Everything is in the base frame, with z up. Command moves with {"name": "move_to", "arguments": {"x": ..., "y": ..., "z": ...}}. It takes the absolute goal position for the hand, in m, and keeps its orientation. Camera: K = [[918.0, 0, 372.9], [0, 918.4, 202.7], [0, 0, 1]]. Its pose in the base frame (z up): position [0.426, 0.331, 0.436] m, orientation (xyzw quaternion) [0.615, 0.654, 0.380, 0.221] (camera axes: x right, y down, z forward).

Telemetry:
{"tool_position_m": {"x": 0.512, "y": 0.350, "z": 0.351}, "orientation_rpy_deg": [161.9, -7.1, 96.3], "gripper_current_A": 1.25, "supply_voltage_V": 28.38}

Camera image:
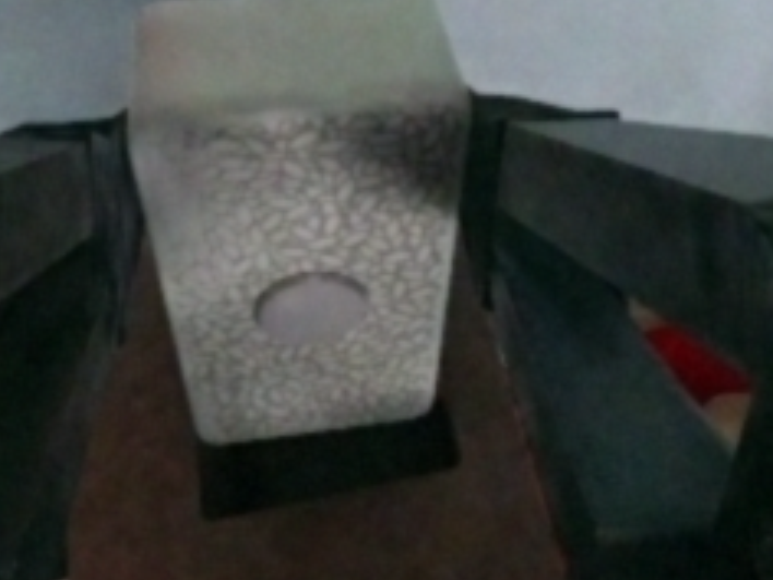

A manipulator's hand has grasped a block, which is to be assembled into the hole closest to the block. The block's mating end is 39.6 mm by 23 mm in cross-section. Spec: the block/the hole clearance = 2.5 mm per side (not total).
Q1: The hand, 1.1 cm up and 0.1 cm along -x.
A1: {"name": "move_to", "arguments": {"x": 0.511, "y": 0.350, "z": 0.362}}
